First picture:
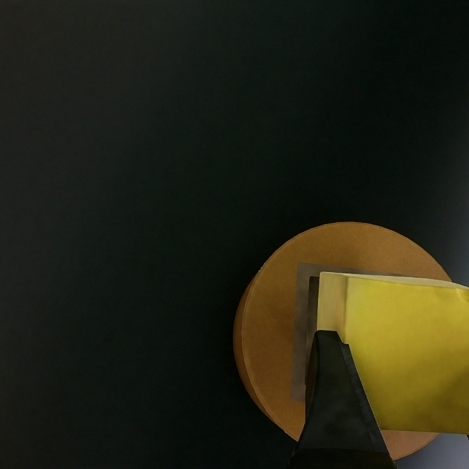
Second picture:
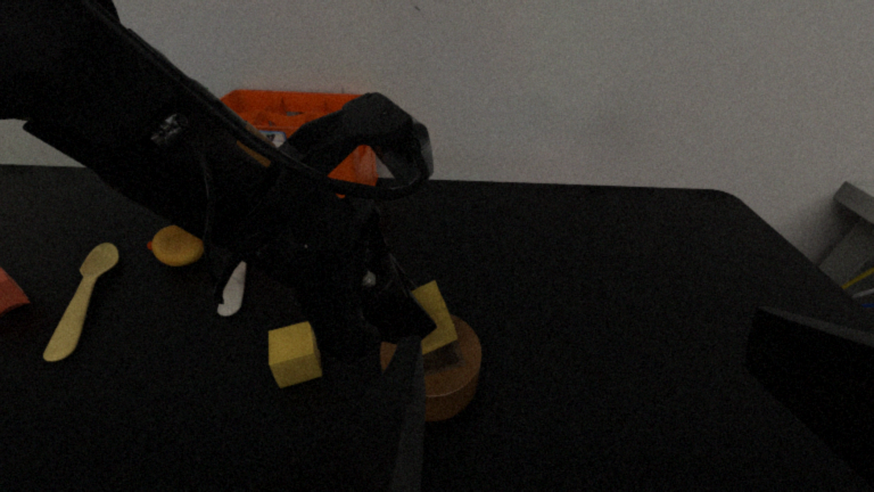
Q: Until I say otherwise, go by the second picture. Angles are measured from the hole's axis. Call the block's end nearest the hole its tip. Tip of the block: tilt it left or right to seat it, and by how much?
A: Left by 14°

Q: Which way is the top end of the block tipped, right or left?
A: It's tipped left.

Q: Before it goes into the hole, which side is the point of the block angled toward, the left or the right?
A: It's angled toward the right.

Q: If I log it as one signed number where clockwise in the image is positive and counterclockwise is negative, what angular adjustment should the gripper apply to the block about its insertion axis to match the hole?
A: 2°

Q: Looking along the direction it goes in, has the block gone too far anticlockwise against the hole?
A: Yes

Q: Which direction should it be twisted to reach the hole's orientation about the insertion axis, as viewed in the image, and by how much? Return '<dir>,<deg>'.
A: clockwise,2

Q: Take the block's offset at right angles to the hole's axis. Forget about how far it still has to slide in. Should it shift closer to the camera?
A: Yes

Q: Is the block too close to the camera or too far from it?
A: Too far

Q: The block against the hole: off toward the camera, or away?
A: away
